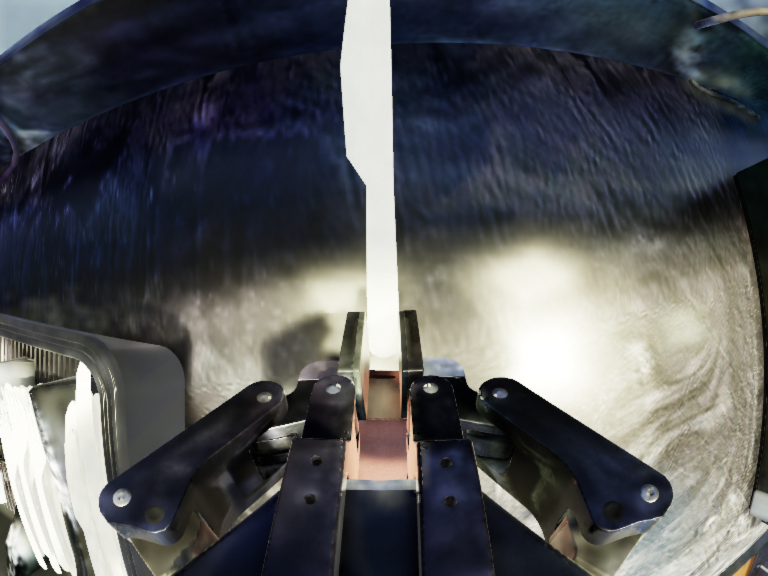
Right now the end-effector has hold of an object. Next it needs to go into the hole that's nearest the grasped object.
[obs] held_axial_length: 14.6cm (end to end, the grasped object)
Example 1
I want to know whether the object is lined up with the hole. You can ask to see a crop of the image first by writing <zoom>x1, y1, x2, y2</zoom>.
<zoom>240, 240, 430, 430</zoom>
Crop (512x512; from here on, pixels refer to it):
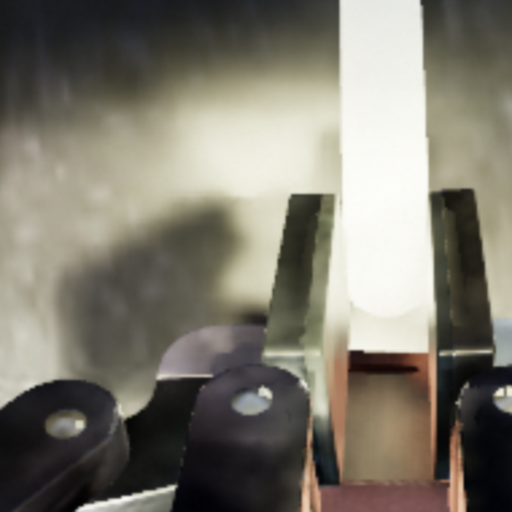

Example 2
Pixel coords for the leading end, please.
(390, 314)

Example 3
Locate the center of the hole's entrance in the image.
(376, 369)

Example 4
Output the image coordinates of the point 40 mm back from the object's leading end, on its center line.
(376, 66)

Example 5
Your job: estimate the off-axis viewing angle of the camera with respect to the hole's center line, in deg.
50°

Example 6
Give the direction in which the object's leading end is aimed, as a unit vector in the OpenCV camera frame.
[0.05, 0.90, 0.43]

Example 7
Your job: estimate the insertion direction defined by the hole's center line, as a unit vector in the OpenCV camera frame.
[-0.06, 0.90, 0.44]

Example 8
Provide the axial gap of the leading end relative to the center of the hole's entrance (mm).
7.5 mm

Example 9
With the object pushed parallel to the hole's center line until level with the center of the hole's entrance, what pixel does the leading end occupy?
(387, 352)

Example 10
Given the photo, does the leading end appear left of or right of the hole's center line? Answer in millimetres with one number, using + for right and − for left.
1.5

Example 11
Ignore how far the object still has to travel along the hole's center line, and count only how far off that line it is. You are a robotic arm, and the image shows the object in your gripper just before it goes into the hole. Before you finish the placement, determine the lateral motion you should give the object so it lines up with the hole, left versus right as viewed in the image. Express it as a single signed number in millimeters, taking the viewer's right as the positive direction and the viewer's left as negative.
-1.5 mm

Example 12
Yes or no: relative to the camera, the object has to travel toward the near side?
Yes

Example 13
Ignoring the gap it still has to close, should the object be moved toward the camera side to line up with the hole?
Yes

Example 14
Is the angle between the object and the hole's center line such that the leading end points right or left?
right

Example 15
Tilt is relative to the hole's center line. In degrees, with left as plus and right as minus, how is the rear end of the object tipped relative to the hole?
+6°

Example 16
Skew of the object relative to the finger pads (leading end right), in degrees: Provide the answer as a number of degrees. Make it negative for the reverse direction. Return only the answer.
2

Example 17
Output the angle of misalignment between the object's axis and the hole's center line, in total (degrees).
6°
